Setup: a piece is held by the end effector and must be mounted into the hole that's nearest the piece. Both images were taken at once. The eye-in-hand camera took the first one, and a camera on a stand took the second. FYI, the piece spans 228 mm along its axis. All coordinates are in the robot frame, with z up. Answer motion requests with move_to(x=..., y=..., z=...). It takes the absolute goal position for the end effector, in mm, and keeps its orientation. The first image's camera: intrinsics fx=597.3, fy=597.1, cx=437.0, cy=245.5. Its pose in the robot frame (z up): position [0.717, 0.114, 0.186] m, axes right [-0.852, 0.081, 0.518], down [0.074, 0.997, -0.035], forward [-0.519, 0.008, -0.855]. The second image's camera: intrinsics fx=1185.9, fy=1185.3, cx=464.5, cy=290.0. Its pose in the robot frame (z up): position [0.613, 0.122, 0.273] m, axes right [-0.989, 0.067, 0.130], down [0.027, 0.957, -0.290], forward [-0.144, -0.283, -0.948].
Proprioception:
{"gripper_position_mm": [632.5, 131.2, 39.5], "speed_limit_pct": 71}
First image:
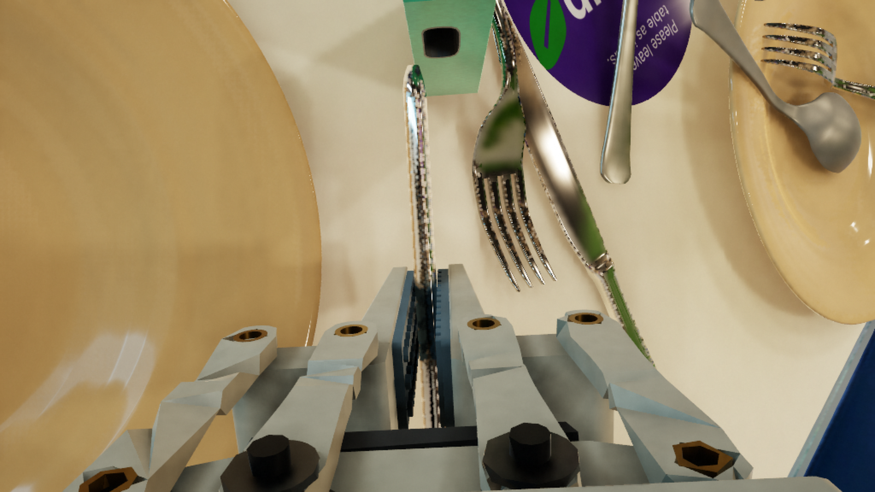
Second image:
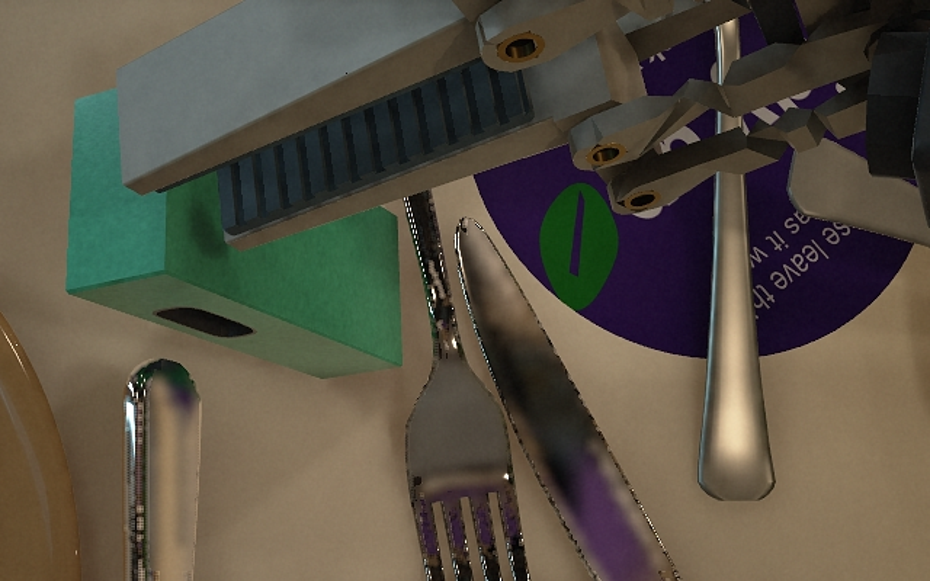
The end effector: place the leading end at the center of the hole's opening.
move_to(x=624.4, y=124.4, z=41.4)
